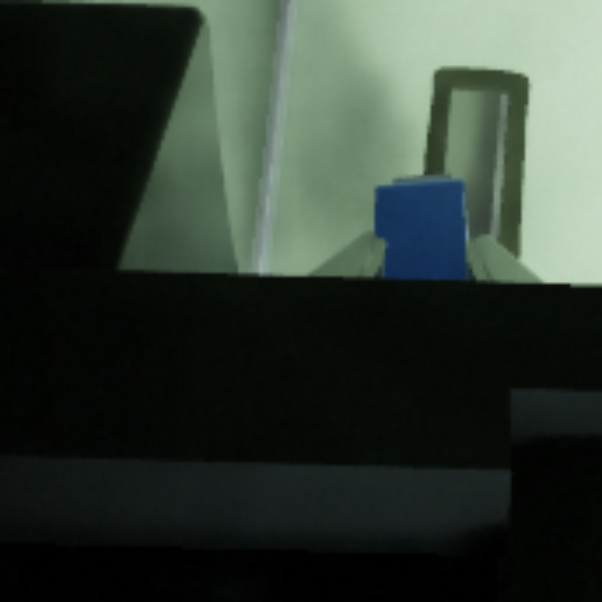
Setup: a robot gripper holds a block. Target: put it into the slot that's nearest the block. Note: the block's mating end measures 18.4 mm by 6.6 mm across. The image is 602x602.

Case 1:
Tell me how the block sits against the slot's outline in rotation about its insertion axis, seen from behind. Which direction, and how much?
Counterclockwise, 9 degrees
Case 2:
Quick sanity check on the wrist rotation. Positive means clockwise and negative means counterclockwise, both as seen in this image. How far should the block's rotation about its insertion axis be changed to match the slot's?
9°
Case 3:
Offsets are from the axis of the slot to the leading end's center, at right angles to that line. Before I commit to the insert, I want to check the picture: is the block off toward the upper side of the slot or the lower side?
It's off toward the lower side in the picture.
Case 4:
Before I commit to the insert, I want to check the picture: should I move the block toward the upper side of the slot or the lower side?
Move it toward the upper side in the picture.
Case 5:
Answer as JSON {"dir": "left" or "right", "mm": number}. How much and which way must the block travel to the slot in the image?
{"dir": "right", "mm": 6}
